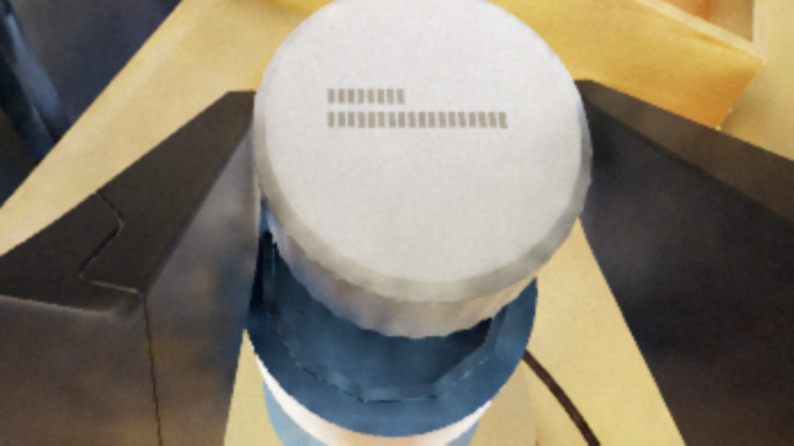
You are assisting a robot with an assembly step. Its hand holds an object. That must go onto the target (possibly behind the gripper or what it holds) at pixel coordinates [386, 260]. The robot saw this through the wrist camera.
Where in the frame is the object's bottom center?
[406, 182]
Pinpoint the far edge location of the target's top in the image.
[402, 147]
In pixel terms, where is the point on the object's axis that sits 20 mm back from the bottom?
[420, 124]
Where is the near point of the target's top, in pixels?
[365, 400]
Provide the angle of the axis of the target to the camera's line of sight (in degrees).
20°
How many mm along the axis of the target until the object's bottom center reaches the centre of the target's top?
4.6 mm
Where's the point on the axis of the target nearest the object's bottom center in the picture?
[387, 248]
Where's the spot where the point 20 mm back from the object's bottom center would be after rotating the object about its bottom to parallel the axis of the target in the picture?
[417, 111]
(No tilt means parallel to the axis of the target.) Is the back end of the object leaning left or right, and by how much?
Right, 2°
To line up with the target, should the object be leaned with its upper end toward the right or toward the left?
Its upper end should be leaned toward the left.
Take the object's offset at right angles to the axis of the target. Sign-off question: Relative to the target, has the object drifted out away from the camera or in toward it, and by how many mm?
Out away from the camera, 9.8 mm
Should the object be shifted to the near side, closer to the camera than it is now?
Yes
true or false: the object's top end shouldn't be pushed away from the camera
false
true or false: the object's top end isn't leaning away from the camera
true
